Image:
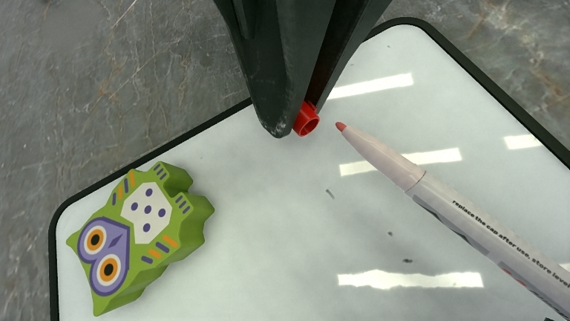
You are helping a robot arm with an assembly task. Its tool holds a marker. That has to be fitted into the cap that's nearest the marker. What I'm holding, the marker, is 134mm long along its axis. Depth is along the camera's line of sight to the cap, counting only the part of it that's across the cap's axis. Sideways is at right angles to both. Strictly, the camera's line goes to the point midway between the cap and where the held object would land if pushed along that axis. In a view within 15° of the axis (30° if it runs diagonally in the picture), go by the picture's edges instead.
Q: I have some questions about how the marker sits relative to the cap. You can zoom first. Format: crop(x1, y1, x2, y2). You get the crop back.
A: crop(290, 40, 440, 190)
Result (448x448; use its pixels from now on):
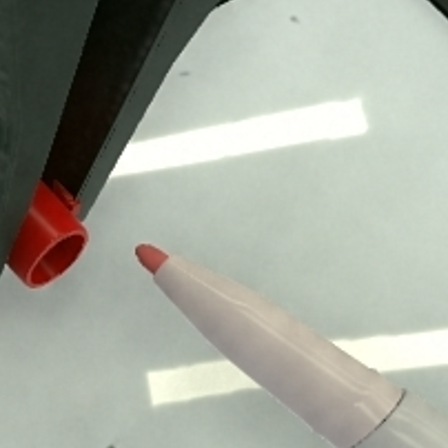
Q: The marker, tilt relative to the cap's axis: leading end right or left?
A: left
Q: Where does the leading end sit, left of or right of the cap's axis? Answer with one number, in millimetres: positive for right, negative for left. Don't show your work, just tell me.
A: 8.3
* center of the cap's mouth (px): [57, 259]
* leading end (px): [137, 247]
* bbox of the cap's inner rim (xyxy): [30, 234, 84, 284]
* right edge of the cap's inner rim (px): [82, 235]
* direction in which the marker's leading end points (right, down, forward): [-0.71, -0.64, 0.30]
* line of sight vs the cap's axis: 68 degrees
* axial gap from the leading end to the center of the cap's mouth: 5.4 mm
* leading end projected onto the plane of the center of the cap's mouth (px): [109, 218]
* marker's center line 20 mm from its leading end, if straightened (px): [252, 365]
